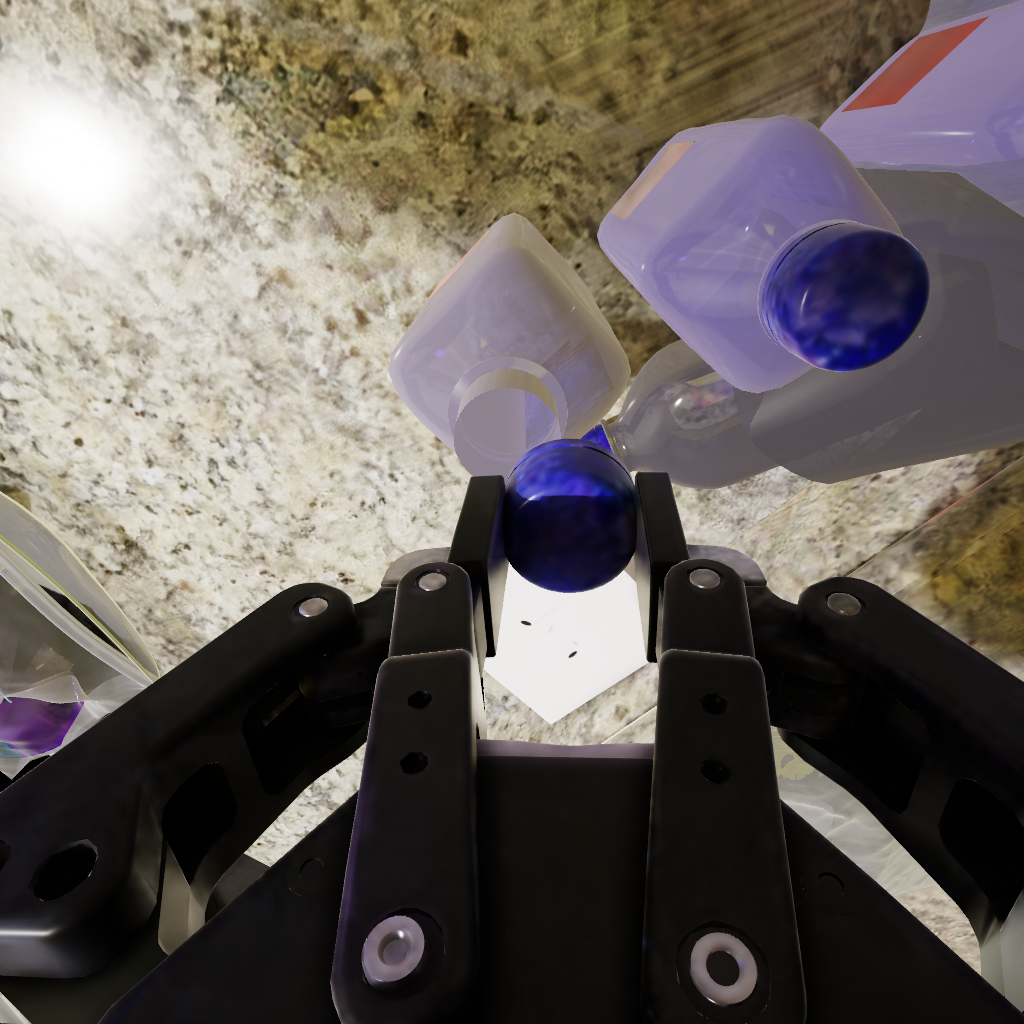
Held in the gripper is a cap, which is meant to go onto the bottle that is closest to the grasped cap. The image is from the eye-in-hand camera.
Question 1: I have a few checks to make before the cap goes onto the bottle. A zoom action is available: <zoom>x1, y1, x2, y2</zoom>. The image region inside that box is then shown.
<zoom>350, 240, 760, 650</zoom>
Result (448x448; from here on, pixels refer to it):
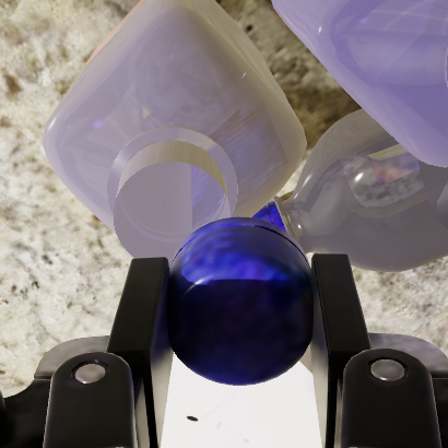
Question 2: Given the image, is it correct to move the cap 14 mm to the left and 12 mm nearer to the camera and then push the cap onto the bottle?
Not yet. Tilt the cap's rear end 5° to the right, pivoting on its leading end. Then make that move, and guide it straight on.
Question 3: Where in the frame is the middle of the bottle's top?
(171, 218)
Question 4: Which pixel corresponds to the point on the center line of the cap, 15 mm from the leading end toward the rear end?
(238, 319)
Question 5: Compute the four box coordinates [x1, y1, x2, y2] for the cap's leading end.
[168, 216, 311, 341]
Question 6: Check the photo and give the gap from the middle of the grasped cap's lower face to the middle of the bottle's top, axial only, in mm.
11 mm
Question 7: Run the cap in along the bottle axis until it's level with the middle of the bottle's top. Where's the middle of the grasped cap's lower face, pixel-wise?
(235, 260)
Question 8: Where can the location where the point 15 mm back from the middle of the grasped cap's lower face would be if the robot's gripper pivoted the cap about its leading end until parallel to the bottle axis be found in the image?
(245, 317)
